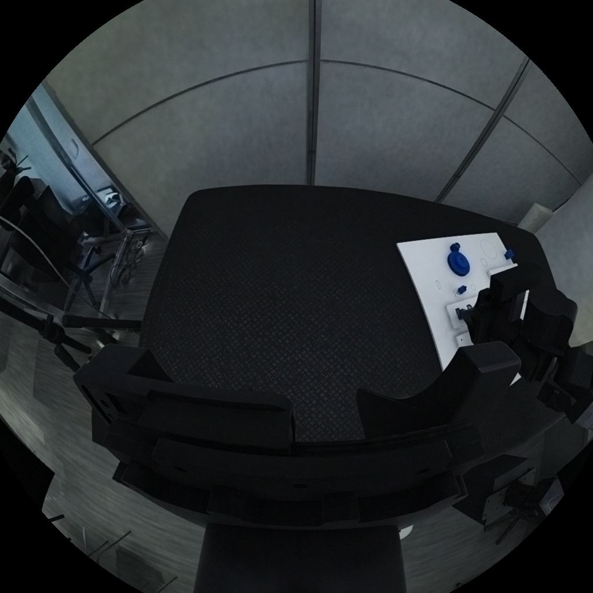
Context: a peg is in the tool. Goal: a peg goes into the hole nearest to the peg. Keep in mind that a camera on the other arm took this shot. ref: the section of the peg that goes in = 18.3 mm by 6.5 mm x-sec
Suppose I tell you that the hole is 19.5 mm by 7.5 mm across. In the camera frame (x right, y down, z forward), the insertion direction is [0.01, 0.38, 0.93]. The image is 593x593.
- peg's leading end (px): (460, 314)
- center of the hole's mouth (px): (459, 313)
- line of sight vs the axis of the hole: 43°
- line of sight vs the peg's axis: 31°
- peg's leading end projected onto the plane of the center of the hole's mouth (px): (459, 314)
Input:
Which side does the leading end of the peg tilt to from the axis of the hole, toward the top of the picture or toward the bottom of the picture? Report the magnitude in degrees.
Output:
Hard to tell from this view: probably between 47° up and 6° up. I'd look again from closer, or from another side.
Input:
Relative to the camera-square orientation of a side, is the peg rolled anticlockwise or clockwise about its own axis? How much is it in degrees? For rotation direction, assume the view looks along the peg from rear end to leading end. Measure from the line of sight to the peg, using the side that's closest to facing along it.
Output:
Can't tell exactly from this view: probably between 34° clockwise and 3° anticlockwise. A closer look or another angle would help.
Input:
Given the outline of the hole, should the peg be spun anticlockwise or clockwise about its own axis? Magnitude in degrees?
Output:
Hard to tell from this view: probably between 7° anticlockwise and 44° anticlockwise. I'd look again from closer, or from another side.
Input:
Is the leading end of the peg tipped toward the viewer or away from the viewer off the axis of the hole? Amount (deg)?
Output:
Unclear from this view: somewhere between 4° away and 45° away. A closer look or another angle would help.
